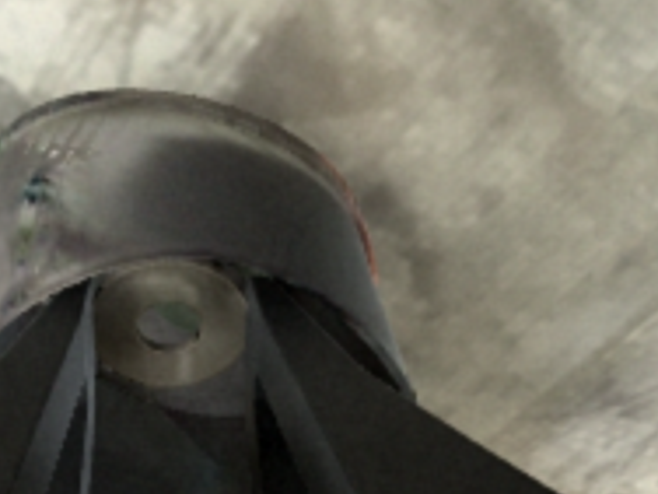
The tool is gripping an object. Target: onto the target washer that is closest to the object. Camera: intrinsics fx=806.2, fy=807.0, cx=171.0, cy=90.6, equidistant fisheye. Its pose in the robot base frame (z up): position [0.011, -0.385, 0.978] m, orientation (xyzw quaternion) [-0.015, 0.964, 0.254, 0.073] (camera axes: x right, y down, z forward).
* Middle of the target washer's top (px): (214, 286)
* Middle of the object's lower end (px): (169, 320)
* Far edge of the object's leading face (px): (161, 379)
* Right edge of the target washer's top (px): (289, 298)
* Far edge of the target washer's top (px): (204, 336)
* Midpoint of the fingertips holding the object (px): (169, 310)
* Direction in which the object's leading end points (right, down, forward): [-0.02, -0.37, 0.93]
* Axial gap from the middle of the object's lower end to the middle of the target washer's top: 21.4 mm
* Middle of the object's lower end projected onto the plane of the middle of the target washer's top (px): (188, 228)
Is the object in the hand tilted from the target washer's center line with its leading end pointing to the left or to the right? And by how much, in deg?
Left, 9°
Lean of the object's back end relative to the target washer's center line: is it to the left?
No
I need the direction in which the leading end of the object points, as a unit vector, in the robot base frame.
[0.17, 0.13, -0.98]
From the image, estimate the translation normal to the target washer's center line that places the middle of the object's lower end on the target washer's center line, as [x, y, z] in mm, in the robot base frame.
[-4.7, 12.6, 0.0]
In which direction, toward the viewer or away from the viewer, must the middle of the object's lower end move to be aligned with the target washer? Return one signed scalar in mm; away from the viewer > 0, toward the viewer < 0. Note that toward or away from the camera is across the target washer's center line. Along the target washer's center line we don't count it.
12.0
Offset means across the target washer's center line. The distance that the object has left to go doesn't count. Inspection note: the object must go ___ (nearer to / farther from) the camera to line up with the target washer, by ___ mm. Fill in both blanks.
Farther from, 12.0 mm
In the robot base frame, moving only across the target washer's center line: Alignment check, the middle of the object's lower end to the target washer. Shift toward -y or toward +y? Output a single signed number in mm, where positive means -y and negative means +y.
-12.6
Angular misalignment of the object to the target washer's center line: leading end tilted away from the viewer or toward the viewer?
Away
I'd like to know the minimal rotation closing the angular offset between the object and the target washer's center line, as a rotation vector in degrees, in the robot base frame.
[-8, 10, 0]
